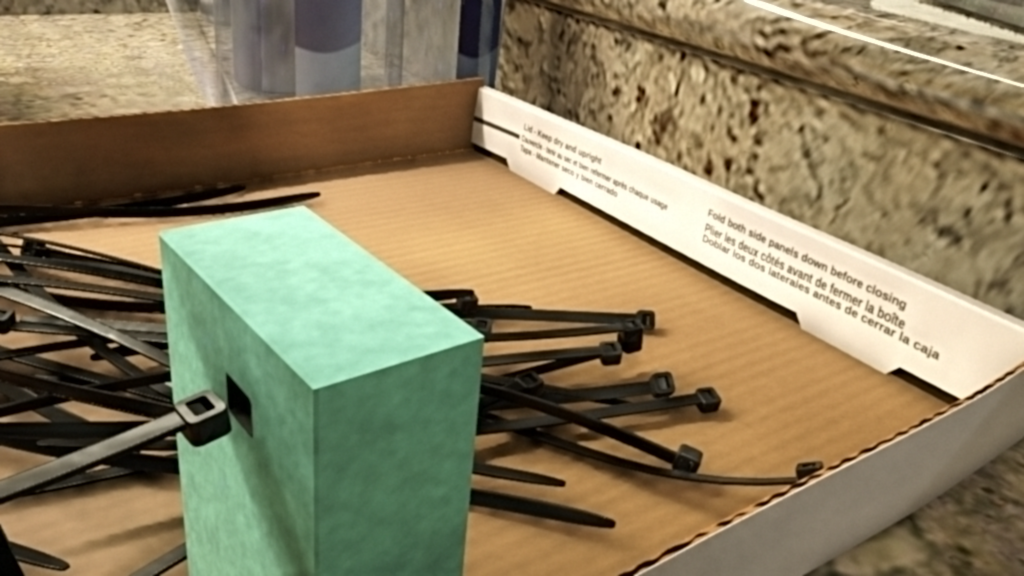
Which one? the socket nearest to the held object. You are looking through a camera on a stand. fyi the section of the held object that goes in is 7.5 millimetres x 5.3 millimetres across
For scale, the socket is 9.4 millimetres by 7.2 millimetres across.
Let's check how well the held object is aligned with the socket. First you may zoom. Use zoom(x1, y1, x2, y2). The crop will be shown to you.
zoom(0, 256, 320, 576)
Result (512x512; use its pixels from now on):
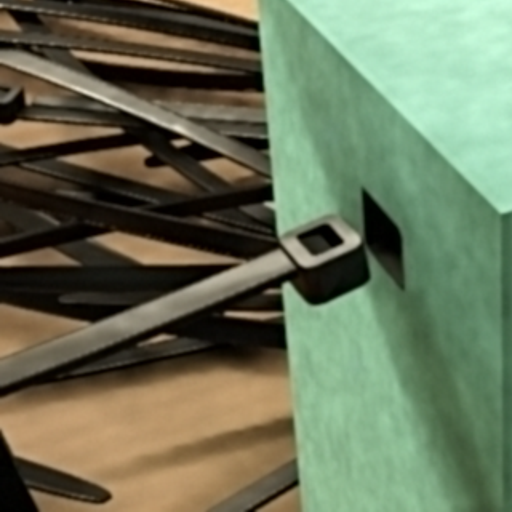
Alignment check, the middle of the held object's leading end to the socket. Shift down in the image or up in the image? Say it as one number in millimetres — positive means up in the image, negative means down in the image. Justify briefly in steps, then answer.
Leading end at (358, 244), socket at (382, 238)
Gap along the axis ≈ 2.6 mm
Pushed straight in, it lands at (382, 237)
Its miss has a component of 0.9 px up in the image
Scale that way ≈ 9.66 px/mm
Offset = 0.9 / 9.66 = 0.1 mm
=> -0.1
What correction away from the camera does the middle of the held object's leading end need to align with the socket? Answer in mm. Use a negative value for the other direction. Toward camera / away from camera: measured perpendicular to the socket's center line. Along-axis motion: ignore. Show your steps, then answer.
Leading end at (358, 244), socket at (382, 238)
Gap along the axis ≈ 2.6 mm
Pushed straight in, it lands at (382, 237)
Its miss has a component of 0.5 px towards the camera
Scale that way ≈ 3.16 px/mm
Offset = 0.5 / 3.16 = 0.2 mm
=> 0.2
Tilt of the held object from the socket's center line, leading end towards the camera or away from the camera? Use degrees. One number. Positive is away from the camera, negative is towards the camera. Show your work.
If it were straight, the held object would be seen about 73° from end-on
It's seen about 74° from end-on
Its rear end leans 74 - 73 = 1° away from the camera, so its leading end points towards the camera
=> -1
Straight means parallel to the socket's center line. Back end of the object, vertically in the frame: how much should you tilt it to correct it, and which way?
4°, up
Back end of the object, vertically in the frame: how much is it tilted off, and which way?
4°, down
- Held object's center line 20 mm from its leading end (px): (157, 321)
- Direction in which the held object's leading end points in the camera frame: [0.77, -0.29, 0.58]
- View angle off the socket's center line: 72 degrees
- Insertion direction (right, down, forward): [0.78, -0.21, 0.59]
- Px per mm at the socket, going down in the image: 9.7
